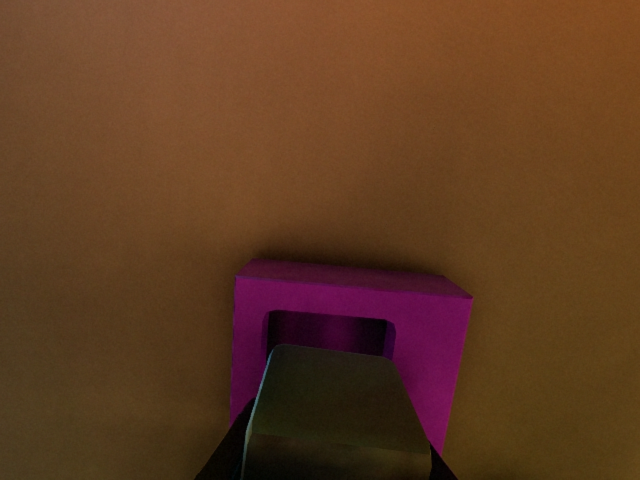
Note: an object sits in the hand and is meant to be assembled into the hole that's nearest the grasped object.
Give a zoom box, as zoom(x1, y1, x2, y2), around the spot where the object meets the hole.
zoom(170, 240, 410, 480)
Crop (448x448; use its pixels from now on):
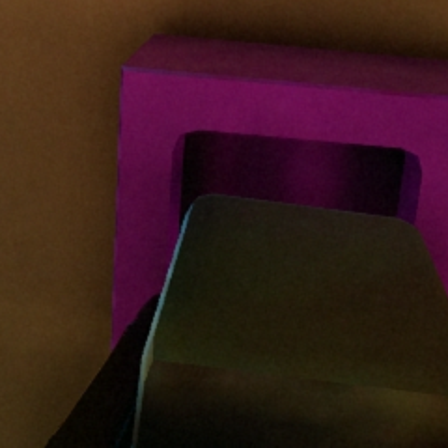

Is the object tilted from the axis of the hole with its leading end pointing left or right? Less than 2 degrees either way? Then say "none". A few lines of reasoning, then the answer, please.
Leading end at x=289, y=297
20 mm back along its center line: x=292, y=403
If it were straight, that would be at x=290, y=403
The difference has a component of 1.8 px right
At about 7.07 px/mm, that's 1.8 / 7.07 = 0.3 mm
Its rear end leans asin(0.3 / 20) = 1° that way, so its leading end points left
Final answer: none

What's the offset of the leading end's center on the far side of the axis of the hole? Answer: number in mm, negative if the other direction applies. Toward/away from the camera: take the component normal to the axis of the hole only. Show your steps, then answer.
Leading end at x=289, y=297, hole at x=288, y=251
Gap along the axis ≈ 3.5 mm
Pushed straight in, it lands at x=289, y=283
Its miss has a component of 31.7 px away from the camera
Scale that way ≈ 4.8 px/mm
Offset = 31.7 / 4.8 = 6.6 mm
Final answer: +6.6

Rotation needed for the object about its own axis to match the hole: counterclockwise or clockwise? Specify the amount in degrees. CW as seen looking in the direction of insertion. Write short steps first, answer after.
Across its leading end, its midline runs from x=184, y=284 to x=394, y=311
Matched to the hole, that would run from x=183, y=289 to x=395, y=306
So it's rolled about 3° clockwise
Final answer: counterclockwise, 3 degrees

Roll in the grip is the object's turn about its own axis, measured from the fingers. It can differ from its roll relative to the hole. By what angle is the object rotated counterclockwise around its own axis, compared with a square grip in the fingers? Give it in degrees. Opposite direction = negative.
-9

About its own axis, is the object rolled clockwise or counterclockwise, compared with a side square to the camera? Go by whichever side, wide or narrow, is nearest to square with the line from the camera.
clockwise
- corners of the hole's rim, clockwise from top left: x=173, y=127, x=426, y=150, x=393, y=365, x=161, y=345
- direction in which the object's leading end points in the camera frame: [0.00, -0.17, 0.98]
